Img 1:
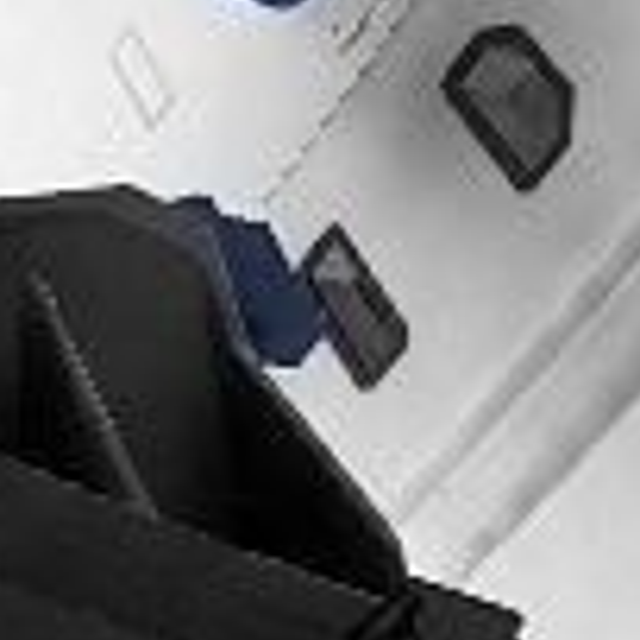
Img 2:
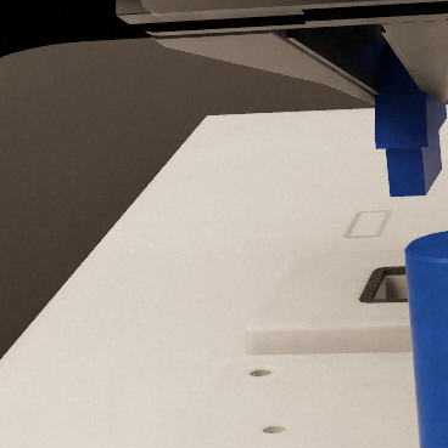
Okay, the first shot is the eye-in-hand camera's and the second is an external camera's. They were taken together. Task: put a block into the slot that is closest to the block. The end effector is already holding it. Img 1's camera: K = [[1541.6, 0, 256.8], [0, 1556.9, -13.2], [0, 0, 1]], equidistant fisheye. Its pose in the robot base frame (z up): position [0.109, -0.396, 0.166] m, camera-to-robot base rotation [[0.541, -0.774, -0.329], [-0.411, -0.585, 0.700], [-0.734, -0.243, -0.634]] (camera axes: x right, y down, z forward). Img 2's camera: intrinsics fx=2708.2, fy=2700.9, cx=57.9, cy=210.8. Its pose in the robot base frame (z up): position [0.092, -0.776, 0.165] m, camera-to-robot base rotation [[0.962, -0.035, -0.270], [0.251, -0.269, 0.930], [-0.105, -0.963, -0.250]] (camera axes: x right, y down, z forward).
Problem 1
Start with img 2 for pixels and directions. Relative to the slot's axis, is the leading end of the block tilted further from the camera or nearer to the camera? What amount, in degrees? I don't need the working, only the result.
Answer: 0.8° further
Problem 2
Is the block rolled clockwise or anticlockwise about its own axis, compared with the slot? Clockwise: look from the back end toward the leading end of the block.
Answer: clockwise
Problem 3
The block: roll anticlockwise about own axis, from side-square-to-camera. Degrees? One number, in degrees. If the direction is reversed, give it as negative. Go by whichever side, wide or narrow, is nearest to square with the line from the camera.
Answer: -11.4
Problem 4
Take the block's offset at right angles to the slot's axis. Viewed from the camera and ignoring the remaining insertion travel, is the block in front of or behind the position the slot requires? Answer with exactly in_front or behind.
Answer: in_front
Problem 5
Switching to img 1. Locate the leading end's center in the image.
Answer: (281, 294)
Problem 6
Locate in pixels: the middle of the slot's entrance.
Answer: (349, 305)
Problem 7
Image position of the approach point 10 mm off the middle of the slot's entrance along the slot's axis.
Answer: (296, 297)
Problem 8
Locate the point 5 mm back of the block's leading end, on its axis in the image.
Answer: (251, 290)
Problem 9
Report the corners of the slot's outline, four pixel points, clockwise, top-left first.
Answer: (333, 237), (398, 338), (365, 376), (303, 275)
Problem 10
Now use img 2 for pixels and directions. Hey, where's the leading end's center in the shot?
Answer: (416, 182)
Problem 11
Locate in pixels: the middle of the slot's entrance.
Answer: (396, 283)
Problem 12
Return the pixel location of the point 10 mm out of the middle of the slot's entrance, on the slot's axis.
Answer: (392, 233)
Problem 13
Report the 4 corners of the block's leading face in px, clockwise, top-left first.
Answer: (407, 170), (442, 168), (425, 195), (389, 197)
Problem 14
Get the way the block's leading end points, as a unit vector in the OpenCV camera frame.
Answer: [0.12, 0.96, 0.26]
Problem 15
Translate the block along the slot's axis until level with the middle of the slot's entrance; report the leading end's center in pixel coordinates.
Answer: (424, 294)
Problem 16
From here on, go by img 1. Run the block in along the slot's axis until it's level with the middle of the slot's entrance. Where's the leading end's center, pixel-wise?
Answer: (401, 312)
